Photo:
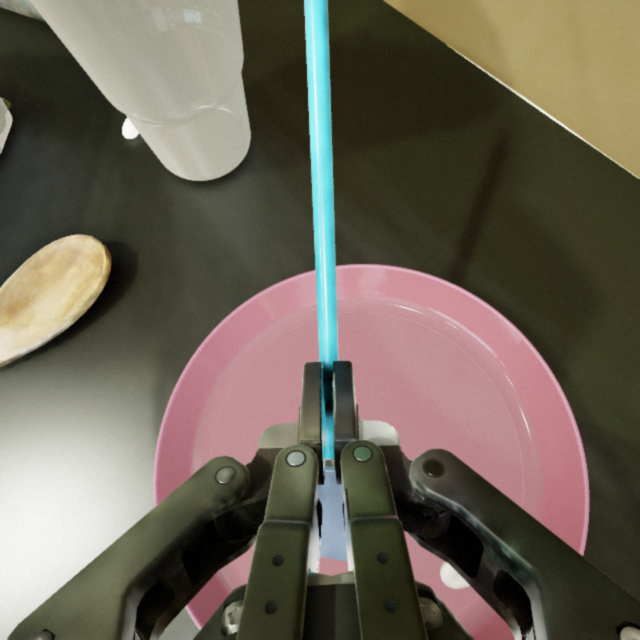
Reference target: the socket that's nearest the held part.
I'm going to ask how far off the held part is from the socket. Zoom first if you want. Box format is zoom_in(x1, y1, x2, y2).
zoom_in(260, 370, 370, 480)
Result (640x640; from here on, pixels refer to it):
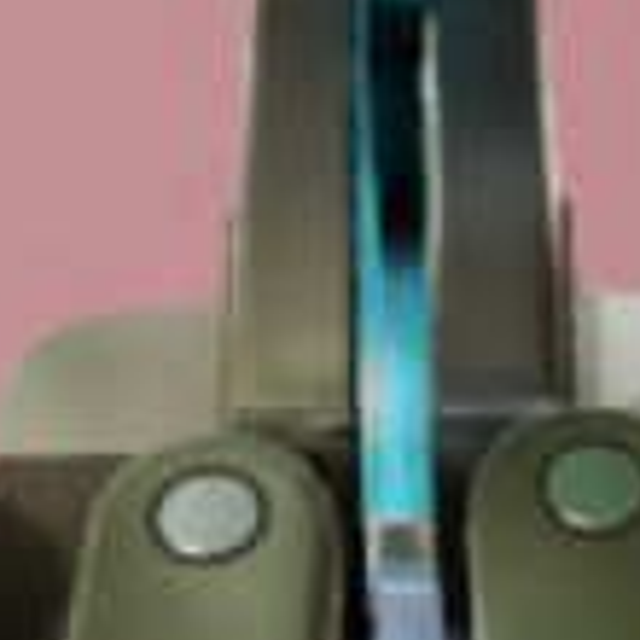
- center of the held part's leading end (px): [421, 495]
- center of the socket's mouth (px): [419, 540]
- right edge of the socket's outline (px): [478, 539]
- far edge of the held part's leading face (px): [420, 466]
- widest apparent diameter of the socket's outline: 117 px
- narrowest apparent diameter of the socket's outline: 42 px
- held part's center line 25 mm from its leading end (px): [409, 156]
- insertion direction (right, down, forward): [0.03, 1.00, 0.03]
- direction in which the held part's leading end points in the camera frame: [0.04, 0.97, 0.25]
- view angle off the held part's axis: 58°
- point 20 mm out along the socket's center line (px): [410, 244]
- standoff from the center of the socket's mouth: 0.0020 m
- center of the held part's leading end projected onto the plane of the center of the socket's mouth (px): [422, 524]
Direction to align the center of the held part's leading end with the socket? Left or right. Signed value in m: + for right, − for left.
-0.0002
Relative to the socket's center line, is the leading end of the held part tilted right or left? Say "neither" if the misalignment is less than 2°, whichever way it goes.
neither
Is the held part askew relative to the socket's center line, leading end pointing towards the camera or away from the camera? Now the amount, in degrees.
away, 13°
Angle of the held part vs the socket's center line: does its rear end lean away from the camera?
no
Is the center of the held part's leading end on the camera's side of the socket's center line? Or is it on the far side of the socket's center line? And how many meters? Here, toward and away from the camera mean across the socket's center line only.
far side, 0.0030 m
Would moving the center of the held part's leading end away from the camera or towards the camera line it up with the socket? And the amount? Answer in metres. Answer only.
towards, 0.0030 m
